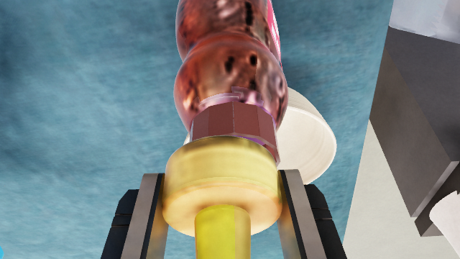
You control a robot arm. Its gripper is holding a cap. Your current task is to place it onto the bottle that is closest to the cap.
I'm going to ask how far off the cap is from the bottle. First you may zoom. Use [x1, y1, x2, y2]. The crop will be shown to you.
[110, 29, 340, 259]
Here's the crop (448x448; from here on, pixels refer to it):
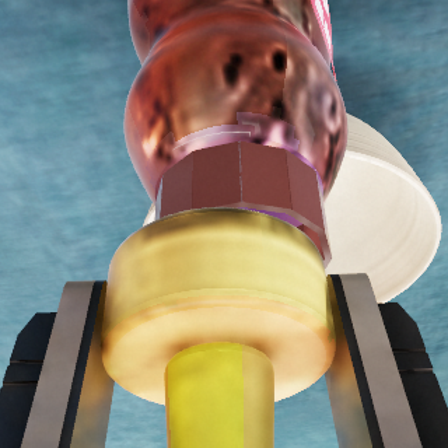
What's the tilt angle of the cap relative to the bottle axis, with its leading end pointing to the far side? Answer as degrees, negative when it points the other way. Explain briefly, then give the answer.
Leading end at (217, 272)
30 mm back along its center line: (220, 426)
If it were straight, that would be at (219, 427)
The difference has a component of 1.2 px to the near side
At about 2.36 px/mm, that's 1.2 / 2.36 = 0.5 mm
Its back end leans asin(0.5 / 30) = 1° that way, so its leading end points to the far side
So: 1
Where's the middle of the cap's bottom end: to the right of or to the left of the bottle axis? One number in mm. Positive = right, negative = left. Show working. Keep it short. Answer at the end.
Leading end at (217, 272), bottle at (241, 260)
Gap along the axis ≈ 2.6 mm
Pushed straight on, it lands at (216, 261)
Its miss has a component of 25.0 px left
Scale that way ≈ 5.12 px/mm
Offset = 25.0 / 5.12 = 4.9 mm
So: -4.9
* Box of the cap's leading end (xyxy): [110, 203, 322, 326]
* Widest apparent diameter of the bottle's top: 179 px
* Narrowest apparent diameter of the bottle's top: 104 px
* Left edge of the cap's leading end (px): (111, 276)
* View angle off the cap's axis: 55 degrees
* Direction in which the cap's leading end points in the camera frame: [-0.04, -0.74, 0.67]
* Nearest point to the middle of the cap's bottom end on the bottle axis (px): (242, 271)
